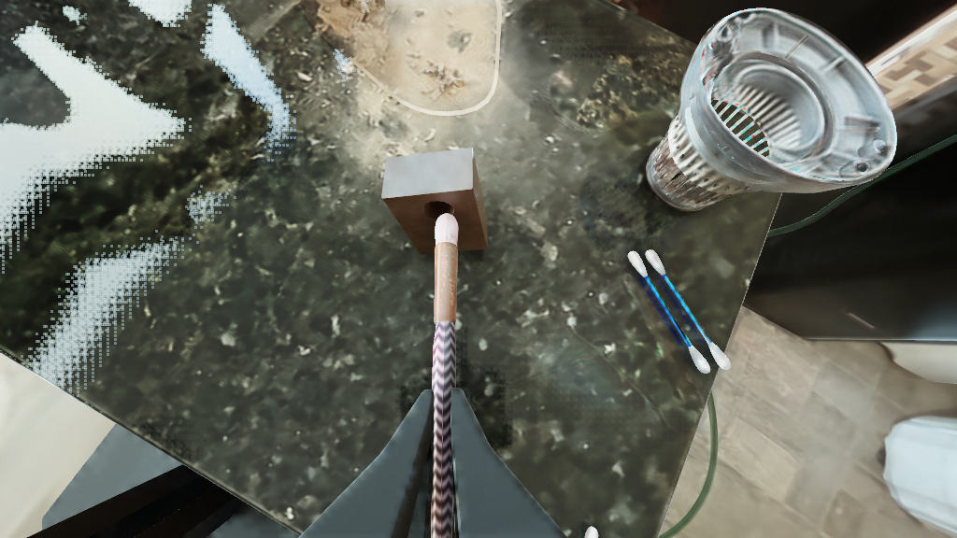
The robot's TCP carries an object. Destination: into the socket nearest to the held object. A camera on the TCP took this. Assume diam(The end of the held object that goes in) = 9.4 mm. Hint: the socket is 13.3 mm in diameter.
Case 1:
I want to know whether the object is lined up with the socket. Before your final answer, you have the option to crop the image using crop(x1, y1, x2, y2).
crop(380, 200, 510, 330)
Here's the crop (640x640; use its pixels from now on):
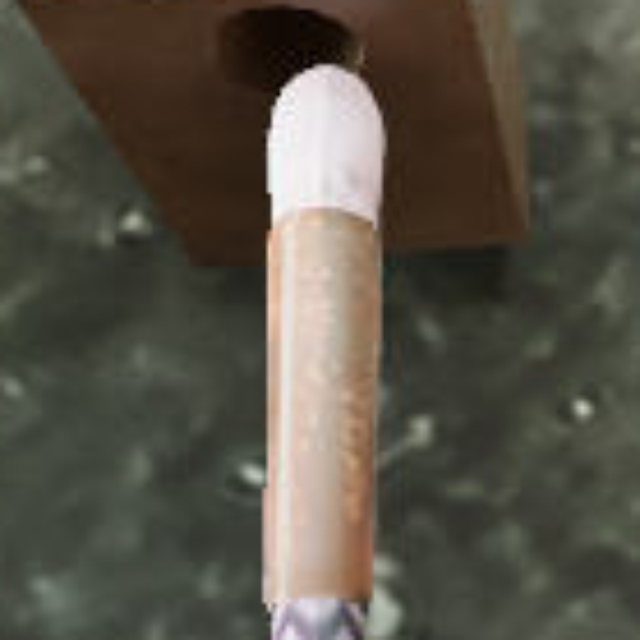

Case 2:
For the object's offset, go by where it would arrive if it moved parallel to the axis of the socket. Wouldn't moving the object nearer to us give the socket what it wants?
No

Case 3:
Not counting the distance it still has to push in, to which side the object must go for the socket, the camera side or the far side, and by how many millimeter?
To the far side, 2.0 mm.

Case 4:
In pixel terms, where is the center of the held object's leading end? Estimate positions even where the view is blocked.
[328, 73]

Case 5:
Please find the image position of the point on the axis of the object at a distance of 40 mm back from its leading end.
[320, 523]

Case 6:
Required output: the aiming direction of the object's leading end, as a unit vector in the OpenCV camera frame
[-0.03, -0.90, 0.43]

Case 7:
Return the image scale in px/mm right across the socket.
11.7

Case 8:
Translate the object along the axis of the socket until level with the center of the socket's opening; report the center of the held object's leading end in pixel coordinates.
[329, 42]

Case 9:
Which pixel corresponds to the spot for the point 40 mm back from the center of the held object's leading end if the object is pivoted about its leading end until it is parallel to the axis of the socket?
[315, 526]
